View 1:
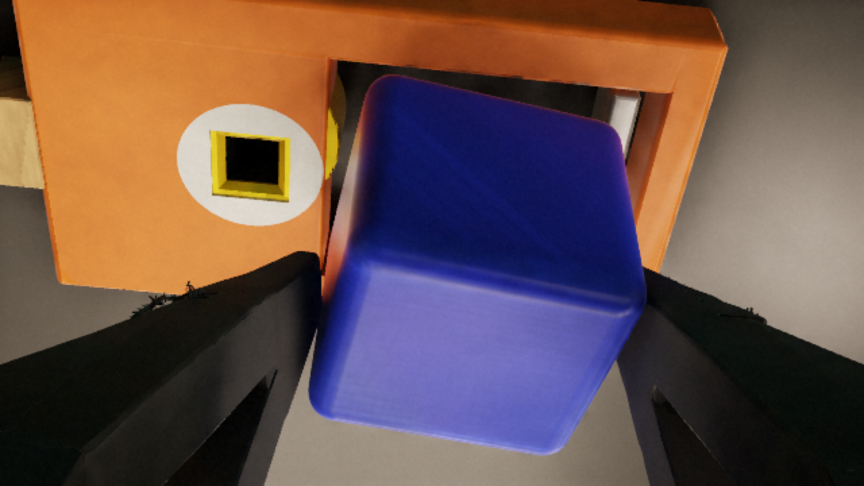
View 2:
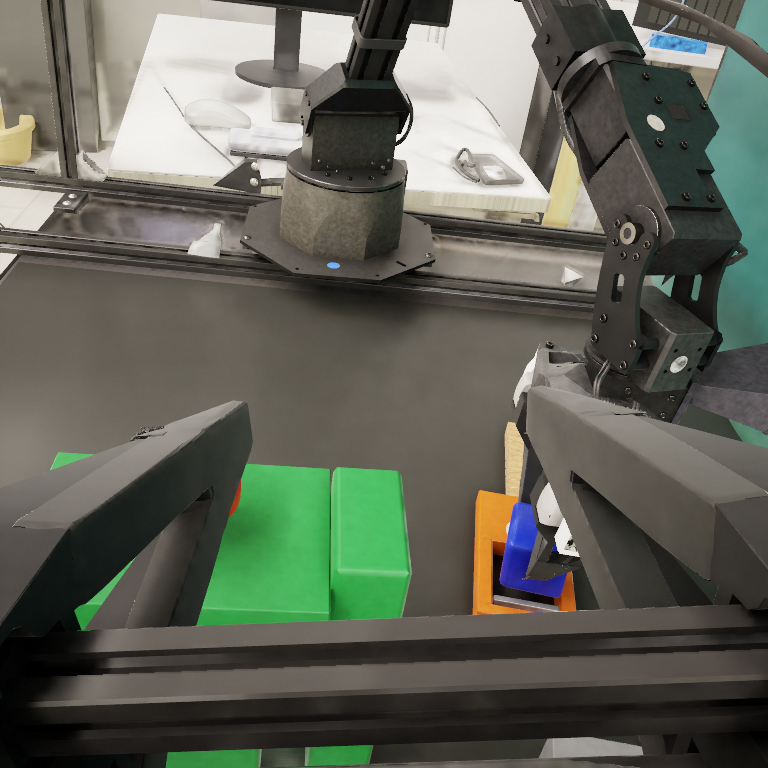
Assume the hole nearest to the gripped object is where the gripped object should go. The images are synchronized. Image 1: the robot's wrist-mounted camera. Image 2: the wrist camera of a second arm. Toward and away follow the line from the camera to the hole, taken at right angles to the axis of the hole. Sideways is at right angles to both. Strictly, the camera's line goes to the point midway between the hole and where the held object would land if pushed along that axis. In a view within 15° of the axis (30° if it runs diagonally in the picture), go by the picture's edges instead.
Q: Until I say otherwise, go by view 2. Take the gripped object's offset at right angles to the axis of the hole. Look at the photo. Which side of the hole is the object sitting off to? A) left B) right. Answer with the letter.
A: B
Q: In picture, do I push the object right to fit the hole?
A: No
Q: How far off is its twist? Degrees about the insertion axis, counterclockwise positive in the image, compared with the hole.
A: -8
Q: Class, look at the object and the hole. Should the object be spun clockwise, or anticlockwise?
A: anticlockwise
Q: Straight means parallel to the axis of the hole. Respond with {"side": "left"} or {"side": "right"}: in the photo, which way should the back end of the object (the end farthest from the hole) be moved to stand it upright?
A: {"side": "right"}
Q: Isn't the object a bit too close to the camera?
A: No
